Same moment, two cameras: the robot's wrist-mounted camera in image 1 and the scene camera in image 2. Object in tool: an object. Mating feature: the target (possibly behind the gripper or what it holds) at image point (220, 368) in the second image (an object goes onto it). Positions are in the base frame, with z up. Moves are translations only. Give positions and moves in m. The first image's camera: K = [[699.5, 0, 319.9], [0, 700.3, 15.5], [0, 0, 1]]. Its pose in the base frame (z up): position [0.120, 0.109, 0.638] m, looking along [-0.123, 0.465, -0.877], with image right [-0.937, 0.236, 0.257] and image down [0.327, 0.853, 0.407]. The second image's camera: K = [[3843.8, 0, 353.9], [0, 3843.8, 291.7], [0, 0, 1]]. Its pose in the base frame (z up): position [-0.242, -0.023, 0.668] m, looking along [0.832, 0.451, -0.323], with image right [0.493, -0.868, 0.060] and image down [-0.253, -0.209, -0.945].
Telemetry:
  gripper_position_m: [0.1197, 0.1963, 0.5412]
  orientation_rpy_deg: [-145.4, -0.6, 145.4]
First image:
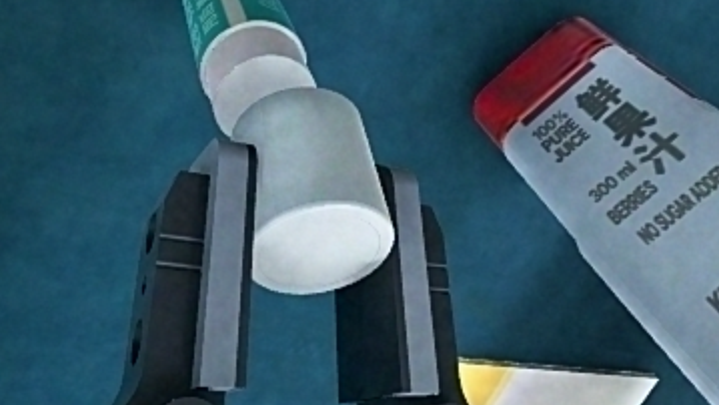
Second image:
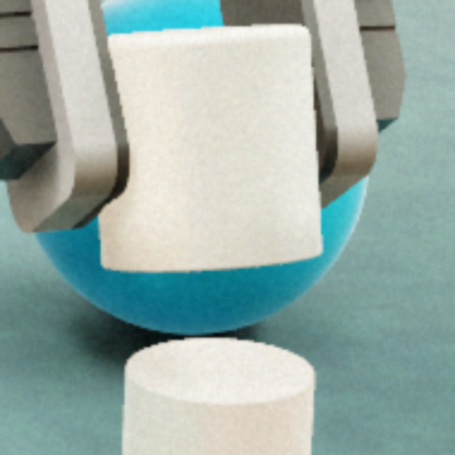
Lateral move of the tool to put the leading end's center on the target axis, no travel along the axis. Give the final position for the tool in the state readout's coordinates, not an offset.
[0.1231, 0.1965, 0.5412]
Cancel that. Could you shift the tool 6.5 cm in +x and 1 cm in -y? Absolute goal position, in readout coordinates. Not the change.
[0.1847, 0.1863, 0.5412]
